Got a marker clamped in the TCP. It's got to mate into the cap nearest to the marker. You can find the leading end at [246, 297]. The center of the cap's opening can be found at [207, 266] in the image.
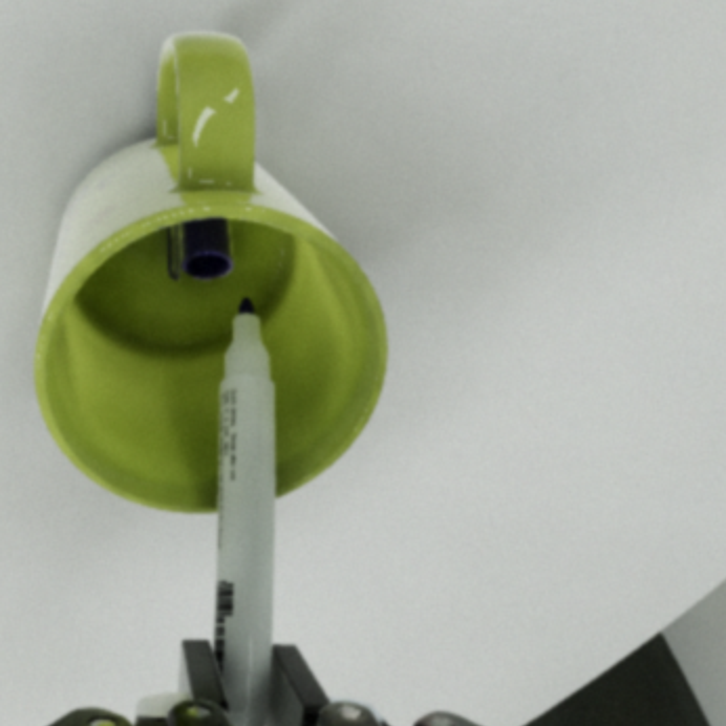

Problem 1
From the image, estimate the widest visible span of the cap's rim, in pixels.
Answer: 45 px

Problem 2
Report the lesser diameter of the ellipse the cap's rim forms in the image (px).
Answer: 24 px

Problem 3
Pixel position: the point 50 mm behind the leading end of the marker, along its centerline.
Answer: [247, 460]

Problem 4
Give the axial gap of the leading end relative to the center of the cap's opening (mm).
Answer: 12 mm

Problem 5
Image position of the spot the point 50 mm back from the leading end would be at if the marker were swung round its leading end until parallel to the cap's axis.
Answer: [259, 461]

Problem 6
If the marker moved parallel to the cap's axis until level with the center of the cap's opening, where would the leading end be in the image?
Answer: [242, 265]

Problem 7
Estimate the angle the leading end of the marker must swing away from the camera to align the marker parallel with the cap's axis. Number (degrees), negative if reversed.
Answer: -1

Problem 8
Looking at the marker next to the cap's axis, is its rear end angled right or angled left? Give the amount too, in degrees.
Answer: Left, 4°

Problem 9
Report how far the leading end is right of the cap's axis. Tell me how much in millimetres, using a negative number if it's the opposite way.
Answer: 10

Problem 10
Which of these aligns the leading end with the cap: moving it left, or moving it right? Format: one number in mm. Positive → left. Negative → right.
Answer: 10
